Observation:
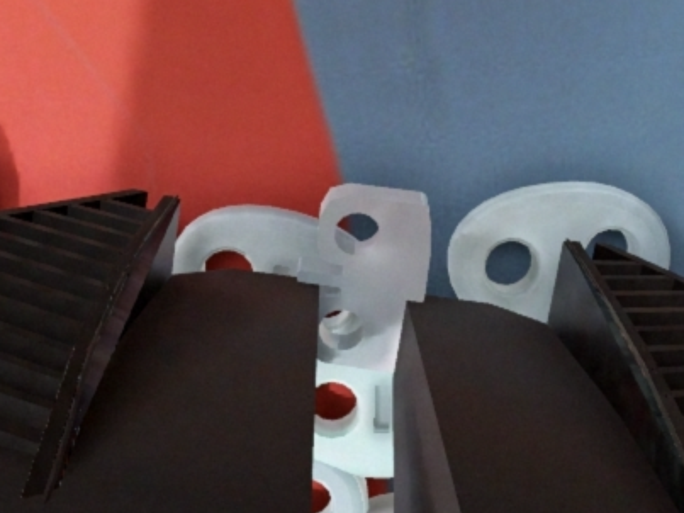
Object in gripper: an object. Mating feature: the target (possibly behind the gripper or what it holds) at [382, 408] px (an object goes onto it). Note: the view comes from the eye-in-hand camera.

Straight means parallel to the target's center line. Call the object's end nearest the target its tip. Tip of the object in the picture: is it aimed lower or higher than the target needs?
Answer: higher

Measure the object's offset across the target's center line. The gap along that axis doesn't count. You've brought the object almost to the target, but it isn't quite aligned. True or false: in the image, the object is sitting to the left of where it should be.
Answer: True

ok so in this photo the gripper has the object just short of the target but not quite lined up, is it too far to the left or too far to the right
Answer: too far to the left

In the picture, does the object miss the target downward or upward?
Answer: It misses upward in the picture.
